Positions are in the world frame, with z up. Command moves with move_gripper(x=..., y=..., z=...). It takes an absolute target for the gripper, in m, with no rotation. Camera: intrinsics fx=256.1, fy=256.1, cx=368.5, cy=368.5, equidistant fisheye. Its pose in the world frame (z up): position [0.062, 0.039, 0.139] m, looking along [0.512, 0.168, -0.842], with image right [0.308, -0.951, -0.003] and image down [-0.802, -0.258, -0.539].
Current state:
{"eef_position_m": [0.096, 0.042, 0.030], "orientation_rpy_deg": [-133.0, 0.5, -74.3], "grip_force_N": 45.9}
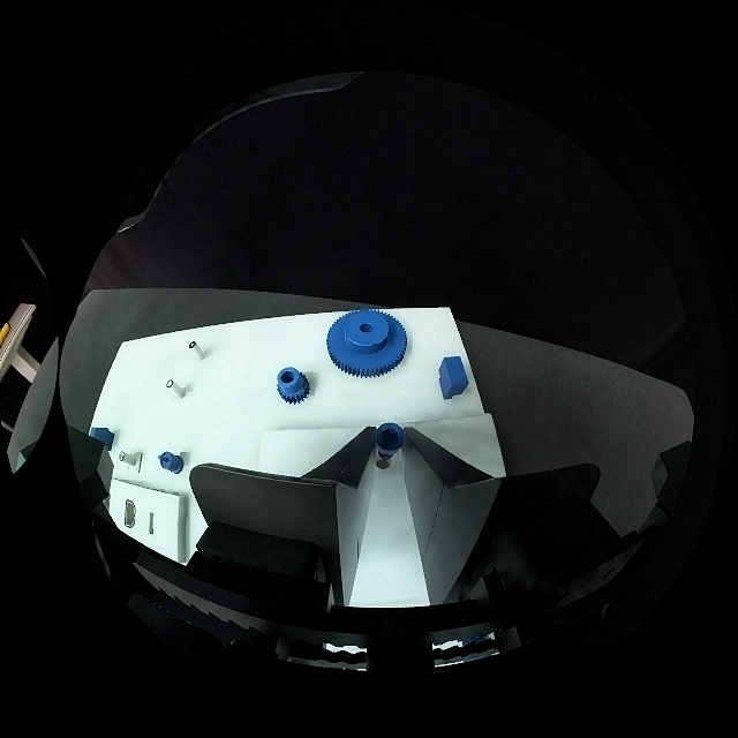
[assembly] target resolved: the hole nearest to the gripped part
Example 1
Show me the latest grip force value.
45.9 N
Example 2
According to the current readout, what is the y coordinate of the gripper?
0.042 m
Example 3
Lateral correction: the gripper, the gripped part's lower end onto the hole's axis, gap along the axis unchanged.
move_gripper(x=0.094, y=0.042, z=0.030)
